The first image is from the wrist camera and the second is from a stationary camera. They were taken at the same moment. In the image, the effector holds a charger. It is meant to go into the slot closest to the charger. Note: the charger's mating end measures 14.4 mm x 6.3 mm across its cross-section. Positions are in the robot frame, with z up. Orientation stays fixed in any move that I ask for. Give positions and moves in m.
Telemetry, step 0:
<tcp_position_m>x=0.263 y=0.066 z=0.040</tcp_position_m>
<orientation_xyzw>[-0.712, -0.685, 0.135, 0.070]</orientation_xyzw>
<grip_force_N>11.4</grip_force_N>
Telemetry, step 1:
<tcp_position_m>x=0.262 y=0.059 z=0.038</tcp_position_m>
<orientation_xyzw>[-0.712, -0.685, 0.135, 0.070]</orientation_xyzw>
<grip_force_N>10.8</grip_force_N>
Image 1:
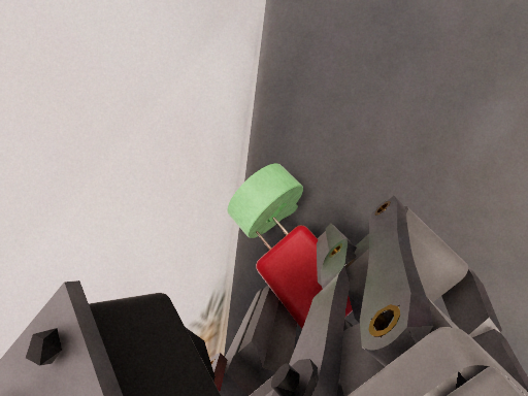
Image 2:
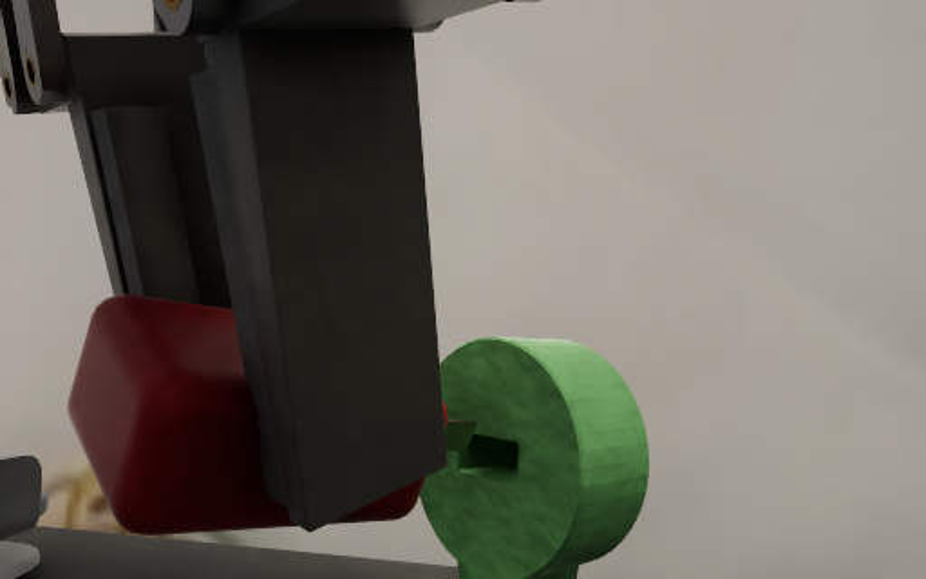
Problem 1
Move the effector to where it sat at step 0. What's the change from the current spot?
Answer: x=0.001 y=0.007 z=0.002

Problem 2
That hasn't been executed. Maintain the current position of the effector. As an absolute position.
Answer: x=0.262 y=0.059 z=0.038
